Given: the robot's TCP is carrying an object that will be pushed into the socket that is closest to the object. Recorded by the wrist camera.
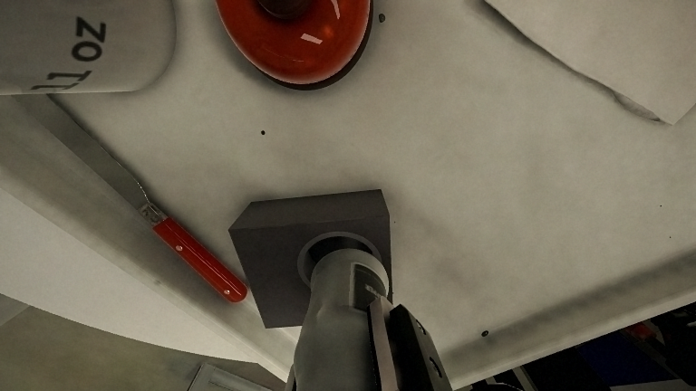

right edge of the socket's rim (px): (376, 267)
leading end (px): (349, 283)
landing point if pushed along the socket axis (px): (349, 269)
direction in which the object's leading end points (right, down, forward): [0.04, -0.22, 0.97]
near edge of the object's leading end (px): (350, 247)

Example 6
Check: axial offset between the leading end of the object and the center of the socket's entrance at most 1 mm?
no
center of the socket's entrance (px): (339, 267)

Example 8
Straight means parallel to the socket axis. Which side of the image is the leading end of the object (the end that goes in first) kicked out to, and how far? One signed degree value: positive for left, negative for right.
-3°

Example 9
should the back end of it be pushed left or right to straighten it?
right

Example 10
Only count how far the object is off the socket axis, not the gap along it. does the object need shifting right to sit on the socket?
no

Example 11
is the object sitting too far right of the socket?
yes
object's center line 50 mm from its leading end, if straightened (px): (350, 382)
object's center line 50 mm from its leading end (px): (345, 363)
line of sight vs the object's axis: 33 degrees
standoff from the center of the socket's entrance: 11.4 mm

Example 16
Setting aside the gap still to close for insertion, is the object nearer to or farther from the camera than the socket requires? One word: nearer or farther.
farther

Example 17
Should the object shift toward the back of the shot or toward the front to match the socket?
Toward the front

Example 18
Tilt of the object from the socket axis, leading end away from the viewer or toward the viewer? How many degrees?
away, 12 degrees
